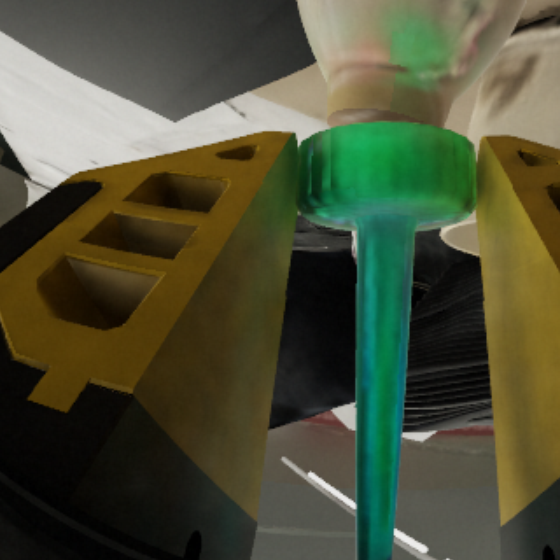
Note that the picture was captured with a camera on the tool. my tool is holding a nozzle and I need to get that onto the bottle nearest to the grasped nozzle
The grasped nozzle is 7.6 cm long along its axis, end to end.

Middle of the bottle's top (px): (382, 131)
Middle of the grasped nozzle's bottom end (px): (386, 151)
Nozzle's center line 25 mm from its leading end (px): (386, 288)
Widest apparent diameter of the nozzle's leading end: 178 px
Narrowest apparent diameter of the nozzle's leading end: 58 px
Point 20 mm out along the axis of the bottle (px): (365, 222)
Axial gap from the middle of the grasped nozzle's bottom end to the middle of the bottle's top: 9.4 mm
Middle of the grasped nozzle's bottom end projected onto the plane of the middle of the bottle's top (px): (394, 105)
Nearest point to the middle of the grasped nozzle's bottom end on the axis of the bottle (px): (374, 173)

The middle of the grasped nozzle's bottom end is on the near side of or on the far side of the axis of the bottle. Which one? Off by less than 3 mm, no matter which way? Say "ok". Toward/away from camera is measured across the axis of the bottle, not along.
Near side

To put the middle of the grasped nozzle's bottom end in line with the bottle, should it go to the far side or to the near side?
Far side

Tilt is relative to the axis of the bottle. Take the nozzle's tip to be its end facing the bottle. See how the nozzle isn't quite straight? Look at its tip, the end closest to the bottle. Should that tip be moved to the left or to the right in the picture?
Right

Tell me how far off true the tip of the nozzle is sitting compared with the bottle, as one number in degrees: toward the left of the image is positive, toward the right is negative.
10°

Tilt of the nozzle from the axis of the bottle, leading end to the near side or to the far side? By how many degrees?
1 degree to the far side
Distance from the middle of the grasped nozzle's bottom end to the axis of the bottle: 15.5 mm
